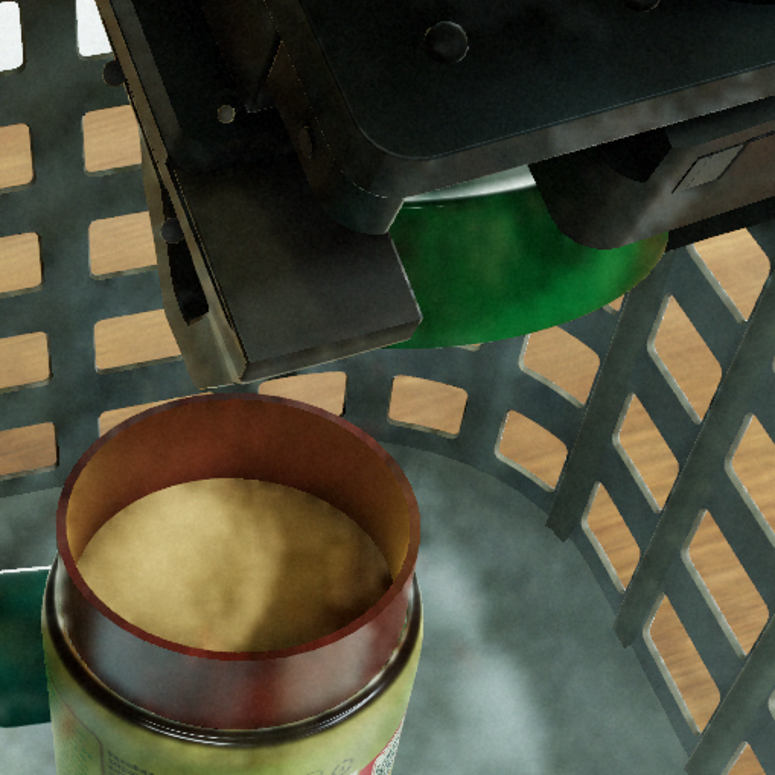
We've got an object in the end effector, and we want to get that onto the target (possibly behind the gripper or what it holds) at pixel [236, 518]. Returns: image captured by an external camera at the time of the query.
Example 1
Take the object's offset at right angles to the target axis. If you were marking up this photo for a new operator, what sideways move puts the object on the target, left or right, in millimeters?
Left, 23.9 mm
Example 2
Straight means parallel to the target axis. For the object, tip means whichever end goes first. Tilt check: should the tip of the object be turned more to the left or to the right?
left
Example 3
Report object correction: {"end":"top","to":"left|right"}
{"end":"top","to":"right"}
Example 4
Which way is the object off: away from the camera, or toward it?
away
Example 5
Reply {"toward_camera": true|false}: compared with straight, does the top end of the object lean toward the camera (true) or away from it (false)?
{"toward_camera": false}
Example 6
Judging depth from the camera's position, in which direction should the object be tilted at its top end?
Toward the camera's position
